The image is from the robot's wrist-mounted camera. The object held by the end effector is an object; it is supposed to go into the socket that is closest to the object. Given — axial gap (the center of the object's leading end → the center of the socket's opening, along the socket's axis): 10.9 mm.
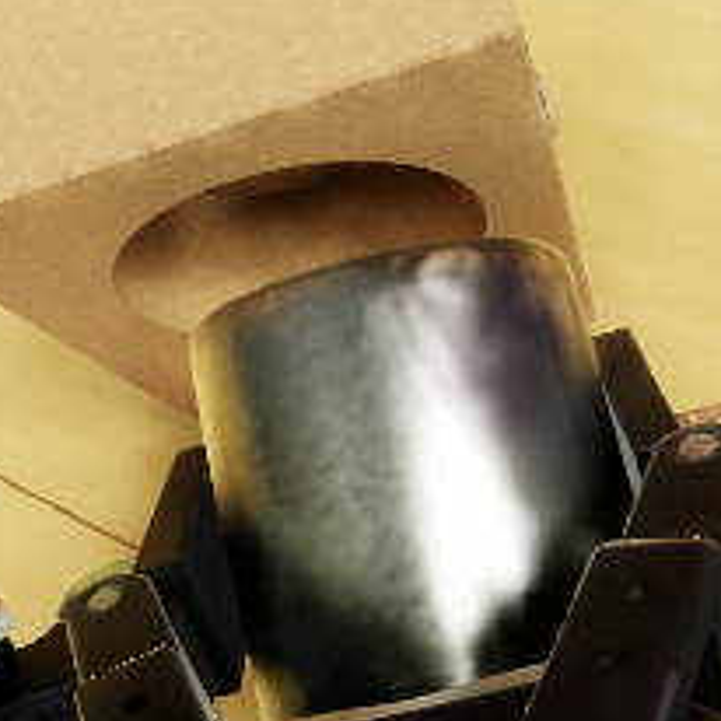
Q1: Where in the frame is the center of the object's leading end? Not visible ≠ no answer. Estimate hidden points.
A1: [376, 294]
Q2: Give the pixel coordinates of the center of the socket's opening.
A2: [302, 260]
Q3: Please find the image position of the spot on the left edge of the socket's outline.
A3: [115, 297]
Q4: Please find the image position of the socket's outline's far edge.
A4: [320, 327]
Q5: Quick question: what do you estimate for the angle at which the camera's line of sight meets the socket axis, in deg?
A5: 66 degrees
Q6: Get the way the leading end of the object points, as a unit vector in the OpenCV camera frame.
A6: [-0.23, -0.92, 0.31]
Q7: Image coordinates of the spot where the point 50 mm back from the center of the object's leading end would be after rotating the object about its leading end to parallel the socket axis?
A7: [454, 629]
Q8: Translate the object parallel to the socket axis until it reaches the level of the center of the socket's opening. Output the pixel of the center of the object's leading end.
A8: [361, 228]
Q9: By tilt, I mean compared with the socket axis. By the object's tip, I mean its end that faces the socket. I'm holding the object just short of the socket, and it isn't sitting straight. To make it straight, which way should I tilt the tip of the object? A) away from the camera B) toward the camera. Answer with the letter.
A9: A
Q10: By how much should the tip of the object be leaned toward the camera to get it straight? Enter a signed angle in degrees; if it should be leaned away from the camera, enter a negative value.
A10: -11°
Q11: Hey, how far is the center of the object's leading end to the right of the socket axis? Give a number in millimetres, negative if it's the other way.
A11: 10
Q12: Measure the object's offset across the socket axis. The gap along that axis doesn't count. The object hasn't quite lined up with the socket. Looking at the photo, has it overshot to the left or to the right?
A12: It has overshot to the right.
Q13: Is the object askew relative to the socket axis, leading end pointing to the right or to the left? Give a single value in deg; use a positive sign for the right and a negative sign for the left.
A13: -1
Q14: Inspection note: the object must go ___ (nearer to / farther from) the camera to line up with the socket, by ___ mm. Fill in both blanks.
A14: Farther from, 7 mm
